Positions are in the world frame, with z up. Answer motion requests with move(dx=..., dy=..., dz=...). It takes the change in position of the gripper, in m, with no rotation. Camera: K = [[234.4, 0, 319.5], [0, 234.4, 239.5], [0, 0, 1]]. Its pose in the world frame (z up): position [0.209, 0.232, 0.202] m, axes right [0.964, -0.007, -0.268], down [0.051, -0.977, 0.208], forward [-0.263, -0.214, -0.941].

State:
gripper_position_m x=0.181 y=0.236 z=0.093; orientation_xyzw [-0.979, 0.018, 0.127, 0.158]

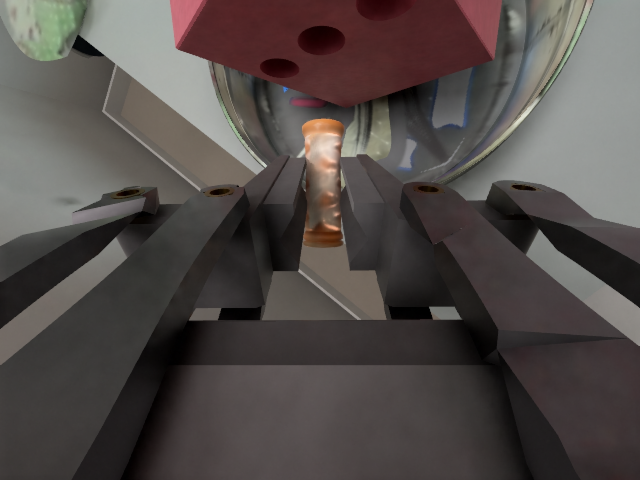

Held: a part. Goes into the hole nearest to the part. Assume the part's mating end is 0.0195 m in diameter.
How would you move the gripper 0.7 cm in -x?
move(dx=-0.007, dy=0.000, dz=0.000)
